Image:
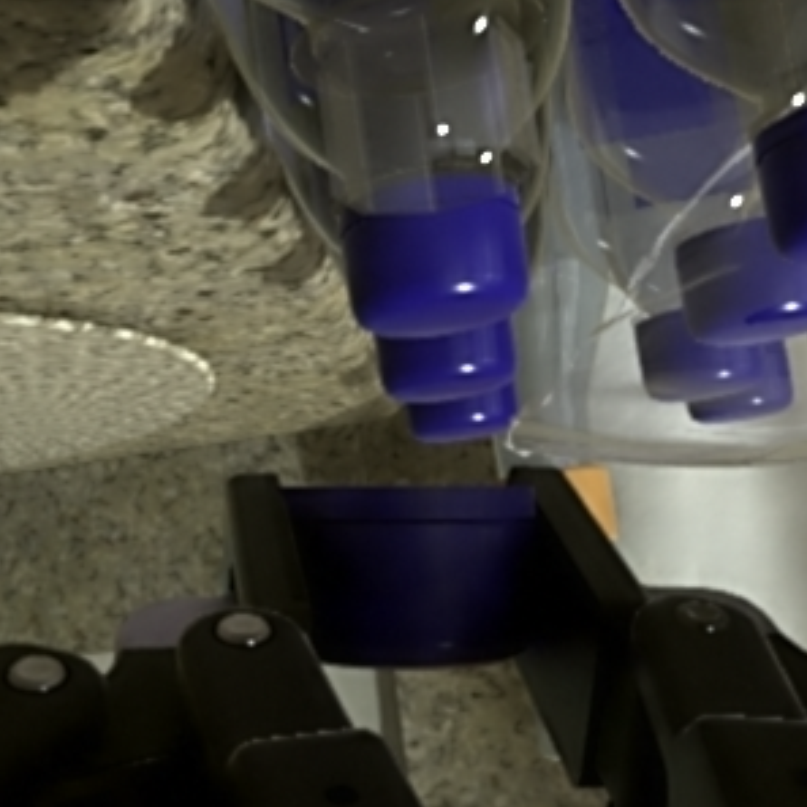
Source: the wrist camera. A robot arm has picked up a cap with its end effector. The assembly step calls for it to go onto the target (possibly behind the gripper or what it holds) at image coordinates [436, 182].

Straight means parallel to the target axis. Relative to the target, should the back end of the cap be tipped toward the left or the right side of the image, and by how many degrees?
Toward the right side, 7 degrees
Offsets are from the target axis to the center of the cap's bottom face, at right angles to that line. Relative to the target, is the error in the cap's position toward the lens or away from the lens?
Toward the lens
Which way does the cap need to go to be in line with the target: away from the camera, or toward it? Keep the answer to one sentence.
It needs to go away from the camera.
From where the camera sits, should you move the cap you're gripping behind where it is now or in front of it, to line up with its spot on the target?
Behind
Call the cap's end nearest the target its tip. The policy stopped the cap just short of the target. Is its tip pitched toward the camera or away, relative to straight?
Its tip is pitched toward the camera.
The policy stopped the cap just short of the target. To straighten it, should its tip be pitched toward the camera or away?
Its tip should be pitched away from the camera.
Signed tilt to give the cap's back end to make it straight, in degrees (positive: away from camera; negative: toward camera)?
-5°
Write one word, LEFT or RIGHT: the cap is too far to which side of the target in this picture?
LEFT
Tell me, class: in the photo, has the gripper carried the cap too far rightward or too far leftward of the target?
It has carried it too far leftward.
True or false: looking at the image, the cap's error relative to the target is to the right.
False
